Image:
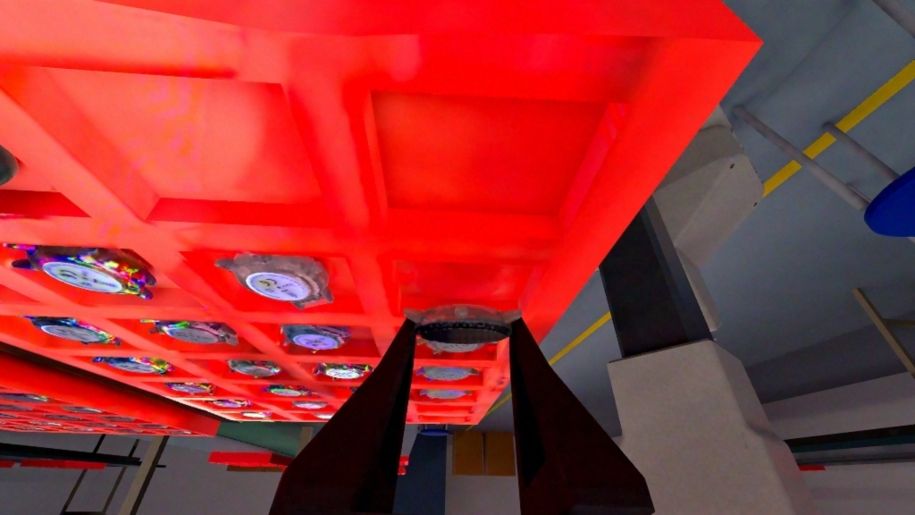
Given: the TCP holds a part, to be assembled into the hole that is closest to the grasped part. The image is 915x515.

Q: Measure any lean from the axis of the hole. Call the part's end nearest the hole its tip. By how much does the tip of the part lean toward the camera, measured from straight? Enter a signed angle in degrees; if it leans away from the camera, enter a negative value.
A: 10°

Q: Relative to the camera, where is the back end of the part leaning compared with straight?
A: Away from the camera

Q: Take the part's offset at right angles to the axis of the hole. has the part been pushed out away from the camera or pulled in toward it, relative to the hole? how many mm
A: pulled in toward the camera, 6 mm

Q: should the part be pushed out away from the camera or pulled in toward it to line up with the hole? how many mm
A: pushed out away from the camera, 6 mm
